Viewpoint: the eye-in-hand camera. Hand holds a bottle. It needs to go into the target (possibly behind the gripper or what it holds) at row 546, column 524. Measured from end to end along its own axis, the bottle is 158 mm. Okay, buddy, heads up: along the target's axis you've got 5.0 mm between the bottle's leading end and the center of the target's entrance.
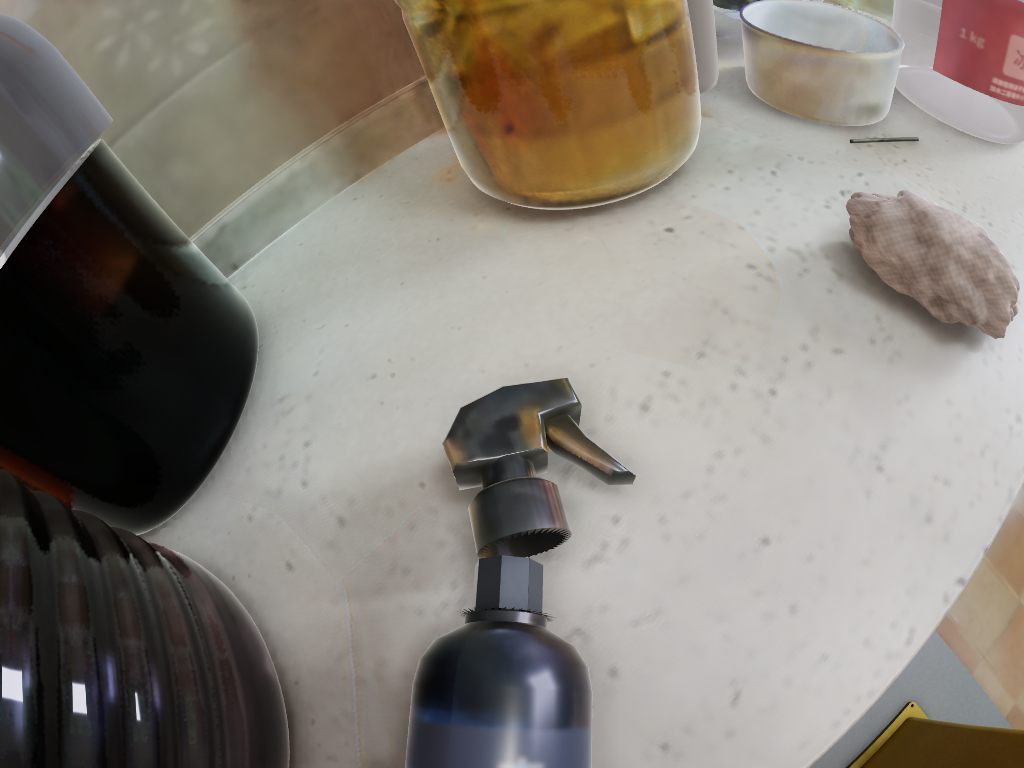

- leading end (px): (508, 565)
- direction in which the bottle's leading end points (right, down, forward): [0.04, -0.78, 0.62]
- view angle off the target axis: 74°
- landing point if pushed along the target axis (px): (505, 550)

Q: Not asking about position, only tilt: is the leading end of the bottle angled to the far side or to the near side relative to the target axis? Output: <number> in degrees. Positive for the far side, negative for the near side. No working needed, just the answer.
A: 4

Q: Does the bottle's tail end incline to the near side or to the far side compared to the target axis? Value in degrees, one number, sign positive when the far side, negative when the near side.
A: -4

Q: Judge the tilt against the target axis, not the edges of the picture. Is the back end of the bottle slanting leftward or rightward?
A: It slants leftward.
